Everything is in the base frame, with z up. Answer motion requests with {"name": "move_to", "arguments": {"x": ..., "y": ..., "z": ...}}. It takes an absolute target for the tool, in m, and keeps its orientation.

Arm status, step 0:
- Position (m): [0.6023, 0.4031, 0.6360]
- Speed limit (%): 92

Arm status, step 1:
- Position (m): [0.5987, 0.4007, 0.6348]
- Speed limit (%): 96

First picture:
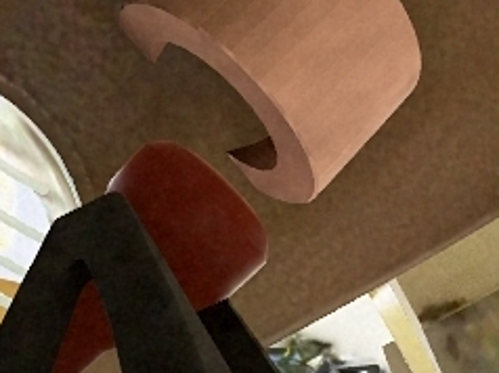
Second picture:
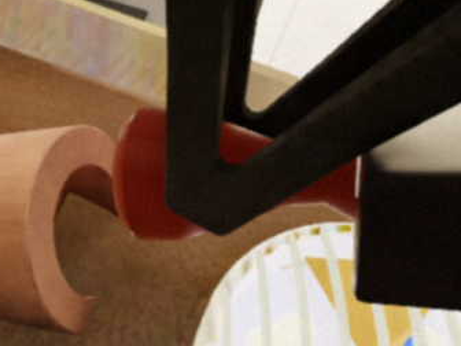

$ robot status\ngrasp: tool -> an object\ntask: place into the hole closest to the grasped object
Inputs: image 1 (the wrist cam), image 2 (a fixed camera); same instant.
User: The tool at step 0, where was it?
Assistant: [0.6023, 0.4031, 0.6360]
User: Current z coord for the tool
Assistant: 0.6348
